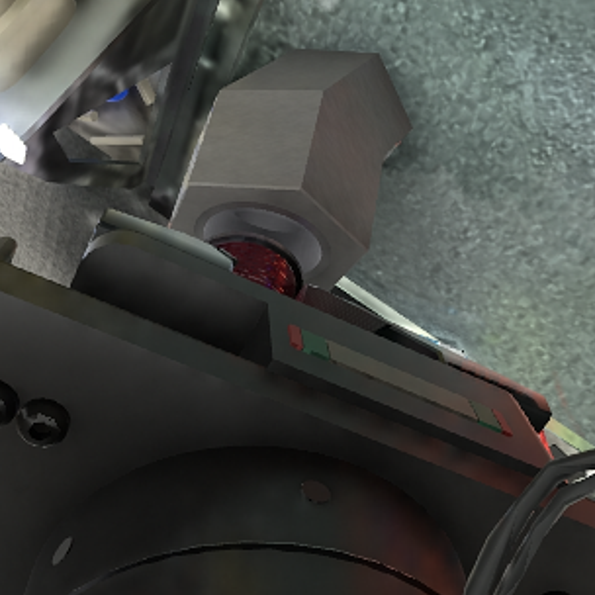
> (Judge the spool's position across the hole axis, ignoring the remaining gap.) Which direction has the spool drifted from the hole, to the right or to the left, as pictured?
It has drifted to the left.

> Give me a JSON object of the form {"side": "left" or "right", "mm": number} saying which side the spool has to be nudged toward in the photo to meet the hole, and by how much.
{"side": "right", "mm": 2.0}

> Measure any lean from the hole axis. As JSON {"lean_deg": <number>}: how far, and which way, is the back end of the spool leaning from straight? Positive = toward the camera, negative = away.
{"lean_deg": 13}

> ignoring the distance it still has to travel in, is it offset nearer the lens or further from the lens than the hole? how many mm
further from the lens, 4.7 mm

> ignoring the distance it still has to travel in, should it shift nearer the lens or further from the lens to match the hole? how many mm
nearer the lens, 4.7 mm

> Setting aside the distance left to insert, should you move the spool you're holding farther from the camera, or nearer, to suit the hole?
Nearer
